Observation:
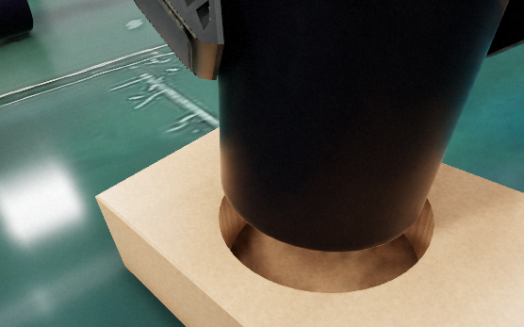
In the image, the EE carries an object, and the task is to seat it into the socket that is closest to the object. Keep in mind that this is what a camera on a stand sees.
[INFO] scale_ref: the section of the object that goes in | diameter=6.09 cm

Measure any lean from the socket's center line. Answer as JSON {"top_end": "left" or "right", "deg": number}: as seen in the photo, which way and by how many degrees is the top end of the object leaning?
{"top_end": "right", "deg": 7}
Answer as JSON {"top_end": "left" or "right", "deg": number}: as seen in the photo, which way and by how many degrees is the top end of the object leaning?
{"top_end": "right", "deg": 7}
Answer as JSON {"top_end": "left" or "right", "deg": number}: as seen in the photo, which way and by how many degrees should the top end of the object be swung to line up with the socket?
{"top_end": "left", "deg": 7}
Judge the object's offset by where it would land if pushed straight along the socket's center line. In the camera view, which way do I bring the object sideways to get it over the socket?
To the right
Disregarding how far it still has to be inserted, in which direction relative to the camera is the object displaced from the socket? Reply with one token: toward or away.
away
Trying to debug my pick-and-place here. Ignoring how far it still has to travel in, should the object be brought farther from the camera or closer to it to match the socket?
Closer
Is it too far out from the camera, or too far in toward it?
Too far out from the camera, 7.8 mm.
